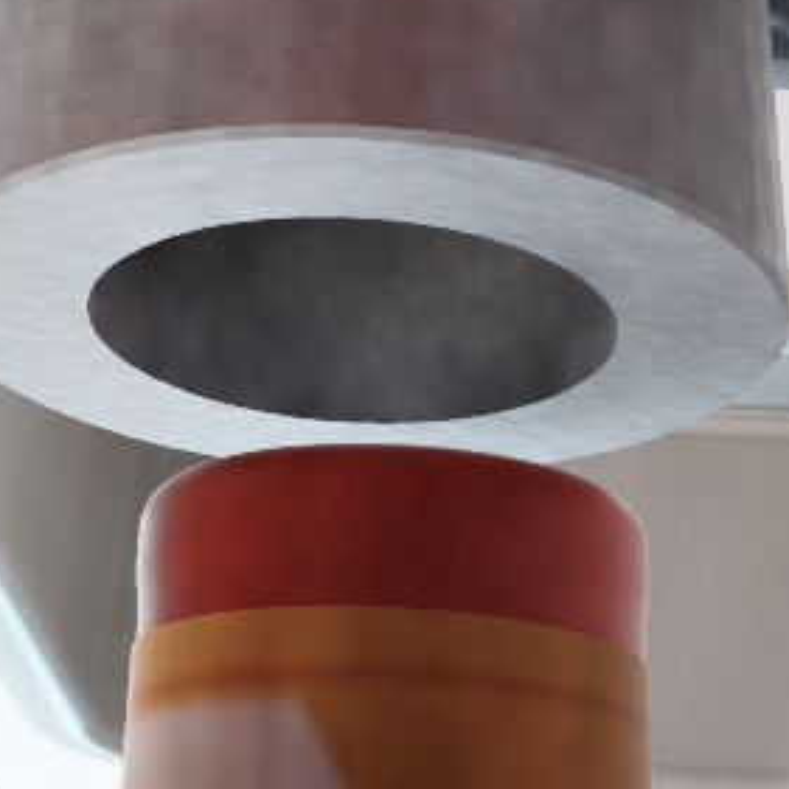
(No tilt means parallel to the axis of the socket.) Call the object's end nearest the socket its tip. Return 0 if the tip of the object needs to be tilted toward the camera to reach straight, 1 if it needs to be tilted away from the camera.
1

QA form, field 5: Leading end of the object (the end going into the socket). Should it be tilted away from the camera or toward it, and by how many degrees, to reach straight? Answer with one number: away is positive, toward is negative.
3°

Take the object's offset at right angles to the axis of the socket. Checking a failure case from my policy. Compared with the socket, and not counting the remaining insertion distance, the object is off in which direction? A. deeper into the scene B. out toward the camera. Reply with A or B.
A

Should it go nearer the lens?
Yes

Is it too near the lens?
No

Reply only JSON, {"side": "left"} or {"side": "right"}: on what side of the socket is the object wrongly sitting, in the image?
{"side": "right"}
